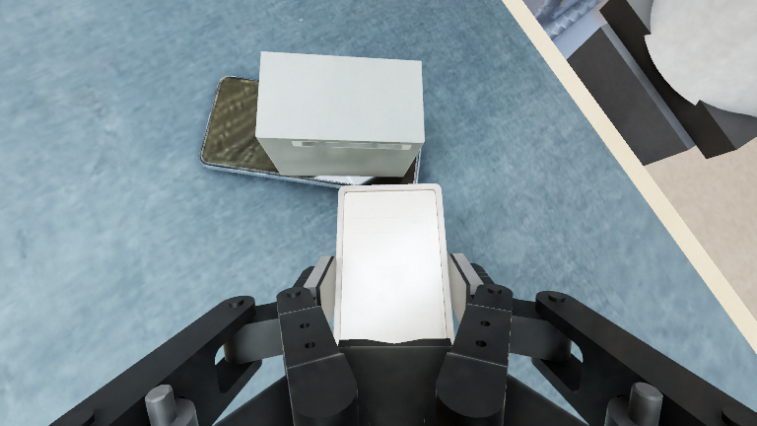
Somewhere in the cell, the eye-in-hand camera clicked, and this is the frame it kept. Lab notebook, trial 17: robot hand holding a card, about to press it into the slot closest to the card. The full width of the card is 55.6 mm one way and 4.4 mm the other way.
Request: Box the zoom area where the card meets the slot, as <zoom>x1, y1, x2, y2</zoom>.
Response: <zoom>250, 110, 550, 410</zoom>
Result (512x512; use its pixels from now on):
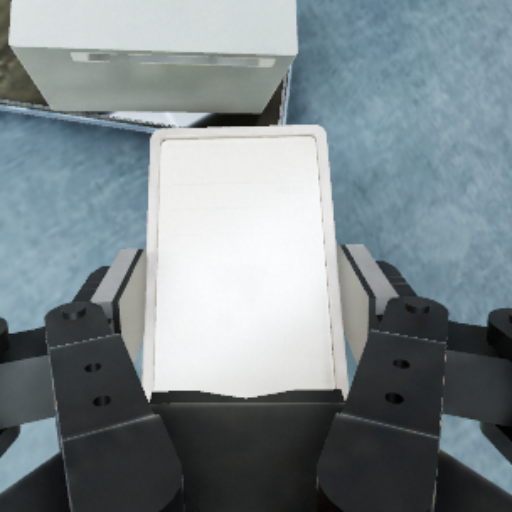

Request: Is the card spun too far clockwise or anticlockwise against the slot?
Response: anticlockwise

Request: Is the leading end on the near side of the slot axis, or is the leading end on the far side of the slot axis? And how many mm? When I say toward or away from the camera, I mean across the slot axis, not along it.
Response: Near side, 1.4 mm

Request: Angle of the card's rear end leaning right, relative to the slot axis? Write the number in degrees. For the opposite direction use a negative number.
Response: 0

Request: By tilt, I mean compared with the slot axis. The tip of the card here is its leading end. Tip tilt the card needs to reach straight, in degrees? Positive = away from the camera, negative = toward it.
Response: -9°

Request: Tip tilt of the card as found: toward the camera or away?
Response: As found, the tip is tilted 9° away from the camera.

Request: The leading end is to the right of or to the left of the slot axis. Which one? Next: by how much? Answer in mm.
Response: Right, 20.4 mm

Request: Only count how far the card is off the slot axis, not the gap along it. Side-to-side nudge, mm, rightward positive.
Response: -20.4 mm

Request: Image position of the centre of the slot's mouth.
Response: [174, 59]

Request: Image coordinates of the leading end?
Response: [237, 129]

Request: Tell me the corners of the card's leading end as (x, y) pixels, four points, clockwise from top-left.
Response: [153, 128], [322, 123], [320, 129], [155, 134]

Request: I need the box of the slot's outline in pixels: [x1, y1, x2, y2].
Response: [85, 53, 261, 66]

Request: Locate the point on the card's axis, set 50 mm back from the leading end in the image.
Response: [241, 286]

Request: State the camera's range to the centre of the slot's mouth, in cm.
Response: 18.2 cm

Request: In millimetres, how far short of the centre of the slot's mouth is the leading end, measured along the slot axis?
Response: 24.2 mm

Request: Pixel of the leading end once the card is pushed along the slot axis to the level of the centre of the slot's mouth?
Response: [236, 58]

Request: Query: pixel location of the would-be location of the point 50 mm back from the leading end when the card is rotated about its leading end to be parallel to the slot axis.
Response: [240, 288]

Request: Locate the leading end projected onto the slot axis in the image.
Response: [174, 130]
